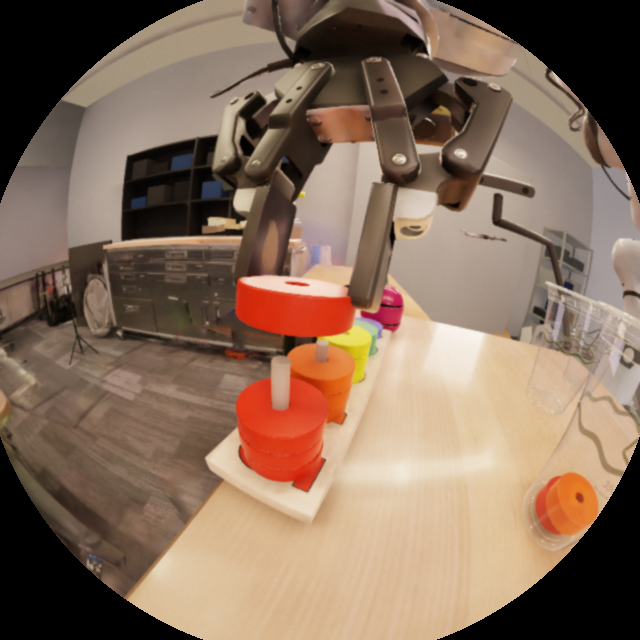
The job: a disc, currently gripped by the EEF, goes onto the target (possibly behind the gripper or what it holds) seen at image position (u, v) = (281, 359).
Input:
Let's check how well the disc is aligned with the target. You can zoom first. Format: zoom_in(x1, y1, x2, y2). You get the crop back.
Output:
zoom_in(190, 210, 400, 420)
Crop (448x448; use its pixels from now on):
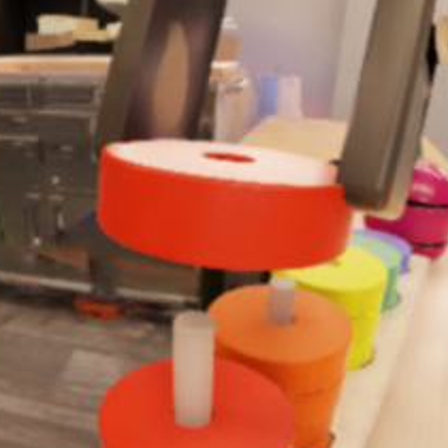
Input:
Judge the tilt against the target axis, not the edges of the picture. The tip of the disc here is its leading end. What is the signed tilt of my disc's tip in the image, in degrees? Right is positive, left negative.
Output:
-3°
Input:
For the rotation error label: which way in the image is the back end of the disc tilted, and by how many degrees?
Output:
Right, 3°
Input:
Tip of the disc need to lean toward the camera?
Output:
No
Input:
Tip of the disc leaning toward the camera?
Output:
Yes
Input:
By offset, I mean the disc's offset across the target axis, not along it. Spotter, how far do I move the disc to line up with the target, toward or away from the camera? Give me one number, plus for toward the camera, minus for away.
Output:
-2 mm
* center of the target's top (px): (194, 319)
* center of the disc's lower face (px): (223, 226)
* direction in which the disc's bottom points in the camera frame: [-0.14, 0.95, 0.27]
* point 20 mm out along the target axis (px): (198, 203)
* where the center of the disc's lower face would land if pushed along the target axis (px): (217, 325)
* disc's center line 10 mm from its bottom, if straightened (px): (227, 160)
